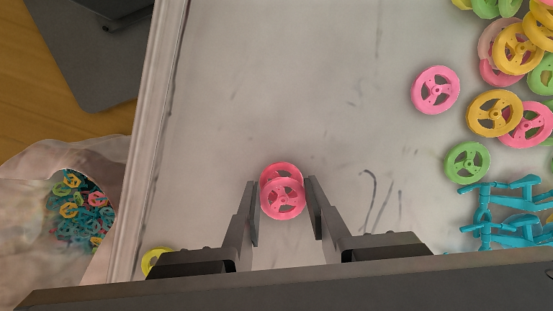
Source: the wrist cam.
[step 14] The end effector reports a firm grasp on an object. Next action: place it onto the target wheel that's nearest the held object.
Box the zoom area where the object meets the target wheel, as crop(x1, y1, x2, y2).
crop(230, 140, 330, 240)
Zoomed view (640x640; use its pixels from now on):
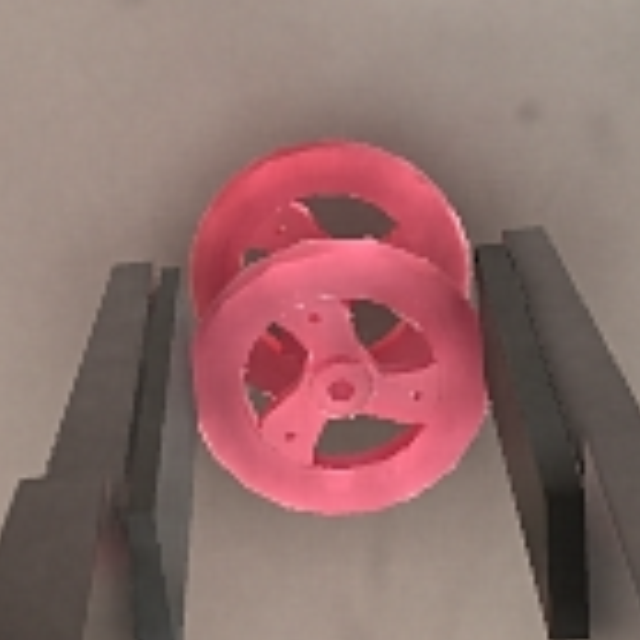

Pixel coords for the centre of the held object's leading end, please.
(339, 366)

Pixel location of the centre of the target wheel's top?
(329, 284)

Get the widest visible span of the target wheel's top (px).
276 px

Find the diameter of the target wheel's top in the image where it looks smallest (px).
261 px

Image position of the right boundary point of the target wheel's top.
(468, 275)

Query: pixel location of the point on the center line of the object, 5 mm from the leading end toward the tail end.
(341, 391)

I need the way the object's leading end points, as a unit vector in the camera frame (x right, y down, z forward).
[-0.02, -0.34, 0.94]

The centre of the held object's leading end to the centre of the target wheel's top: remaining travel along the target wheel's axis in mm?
10.7 mm

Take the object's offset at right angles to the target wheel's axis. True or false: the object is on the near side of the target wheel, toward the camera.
False

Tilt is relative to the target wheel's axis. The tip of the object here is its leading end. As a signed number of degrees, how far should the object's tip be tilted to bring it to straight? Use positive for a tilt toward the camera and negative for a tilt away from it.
-8°

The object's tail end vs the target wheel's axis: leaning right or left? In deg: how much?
Right, 1°

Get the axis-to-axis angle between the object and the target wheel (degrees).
8°
